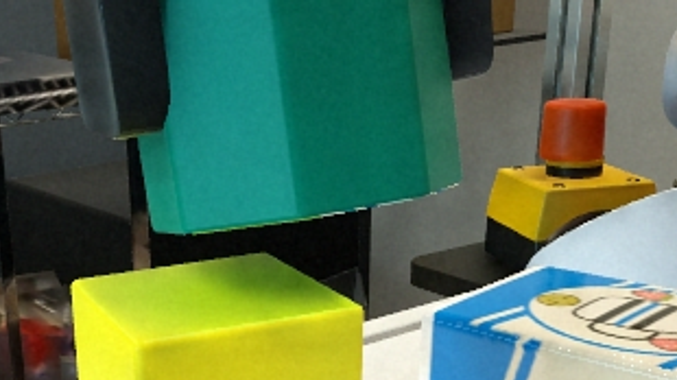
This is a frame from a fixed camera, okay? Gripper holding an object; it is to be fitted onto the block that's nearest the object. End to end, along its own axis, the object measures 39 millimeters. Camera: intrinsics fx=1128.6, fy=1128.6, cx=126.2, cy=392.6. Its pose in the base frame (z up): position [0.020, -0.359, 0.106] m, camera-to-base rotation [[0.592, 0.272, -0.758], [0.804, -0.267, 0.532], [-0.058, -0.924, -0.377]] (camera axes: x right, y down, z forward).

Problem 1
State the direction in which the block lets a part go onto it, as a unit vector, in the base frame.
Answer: [0.00, 0.00, -1.00]
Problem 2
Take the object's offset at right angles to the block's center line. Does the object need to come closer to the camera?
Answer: Yes.
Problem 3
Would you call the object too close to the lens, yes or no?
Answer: No
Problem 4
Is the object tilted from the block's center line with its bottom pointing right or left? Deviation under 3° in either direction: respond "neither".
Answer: right
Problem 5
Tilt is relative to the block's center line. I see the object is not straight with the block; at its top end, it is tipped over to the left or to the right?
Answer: It is tipped to the left.
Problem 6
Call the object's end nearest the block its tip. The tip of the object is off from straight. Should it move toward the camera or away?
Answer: away
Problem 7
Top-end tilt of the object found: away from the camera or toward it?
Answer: The top end is tilted 10.1° away from the camera.
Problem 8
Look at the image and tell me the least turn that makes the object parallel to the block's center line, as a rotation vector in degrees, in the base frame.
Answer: [1, 13, 0]
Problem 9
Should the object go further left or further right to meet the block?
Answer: left
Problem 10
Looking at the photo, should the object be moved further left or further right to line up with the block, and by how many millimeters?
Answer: Further left, 13 mm
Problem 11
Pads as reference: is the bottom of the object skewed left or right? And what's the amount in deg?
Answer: 0.6° left
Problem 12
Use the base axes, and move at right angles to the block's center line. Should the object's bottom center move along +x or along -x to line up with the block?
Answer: -x
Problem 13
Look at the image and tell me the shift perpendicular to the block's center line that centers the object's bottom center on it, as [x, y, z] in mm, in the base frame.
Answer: [-3.6, -13.7, 0.0]
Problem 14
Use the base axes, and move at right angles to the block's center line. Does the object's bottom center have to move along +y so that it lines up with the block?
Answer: no
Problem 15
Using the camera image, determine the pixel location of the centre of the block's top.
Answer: (208, 291)
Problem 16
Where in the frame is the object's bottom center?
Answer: (304, 209)
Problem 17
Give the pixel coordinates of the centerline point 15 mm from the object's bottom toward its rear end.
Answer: (288, 91)
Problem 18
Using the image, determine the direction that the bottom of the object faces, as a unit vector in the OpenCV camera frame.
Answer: [0.17, 0.97, 0.19]
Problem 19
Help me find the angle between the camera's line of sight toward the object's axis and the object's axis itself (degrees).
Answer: 86.5
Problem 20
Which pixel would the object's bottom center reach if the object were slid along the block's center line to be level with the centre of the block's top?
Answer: (304, 274)
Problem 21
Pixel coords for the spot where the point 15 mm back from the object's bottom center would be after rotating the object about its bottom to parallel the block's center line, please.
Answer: (304, 91)
